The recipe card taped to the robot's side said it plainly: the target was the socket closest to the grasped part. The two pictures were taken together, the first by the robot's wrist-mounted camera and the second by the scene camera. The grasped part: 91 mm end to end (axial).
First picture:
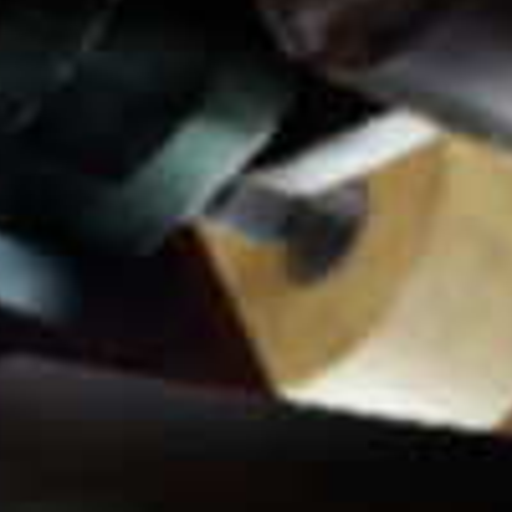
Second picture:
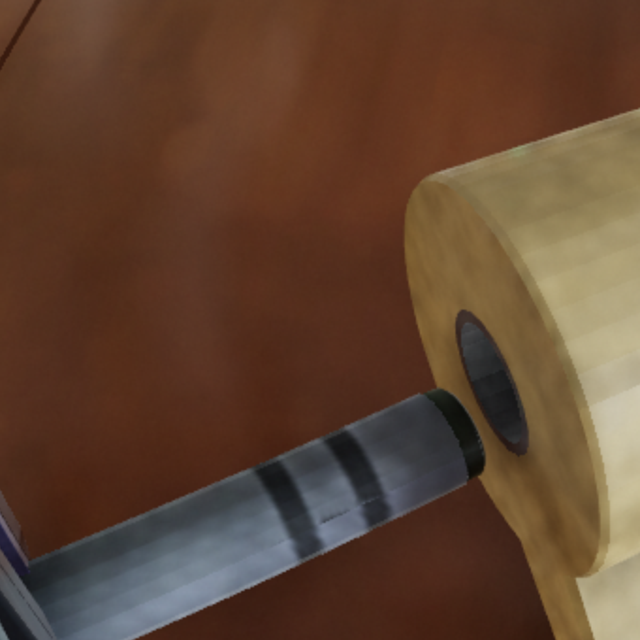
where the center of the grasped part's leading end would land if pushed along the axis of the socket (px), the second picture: (497, 415)
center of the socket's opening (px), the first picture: (326, 231)

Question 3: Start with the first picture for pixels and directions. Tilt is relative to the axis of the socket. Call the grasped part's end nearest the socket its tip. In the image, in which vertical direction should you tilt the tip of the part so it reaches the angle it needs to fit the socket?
Down

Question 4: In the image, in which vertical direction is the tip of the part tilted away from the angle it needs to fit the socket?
Up
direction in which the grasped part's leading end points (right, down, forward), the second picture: [0.81, -0.31, 0.50]
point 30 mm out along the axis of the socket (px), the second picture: (118, 522)
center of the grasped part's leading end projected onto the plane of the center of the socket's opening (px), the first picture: (311, 228)
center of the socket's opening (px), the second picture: (490, 383)

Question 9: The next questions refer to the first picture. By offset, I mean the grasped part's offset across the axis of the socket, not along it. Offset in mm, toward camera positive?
-2.8 mm

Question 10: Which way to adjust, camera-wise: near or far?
Near.
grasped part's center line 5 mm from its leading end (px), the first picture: (247, 199)
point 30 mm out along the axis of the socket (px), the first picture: (76, 89)
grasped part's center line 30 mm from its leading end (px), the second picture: (102, 591)
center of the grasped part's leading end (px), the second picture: (463, 428)
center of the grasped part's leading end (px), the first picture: (288, 216)

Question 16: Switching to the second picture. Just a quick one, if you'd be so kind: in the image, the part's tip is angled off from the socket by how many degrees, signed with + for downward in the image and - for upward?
-3°
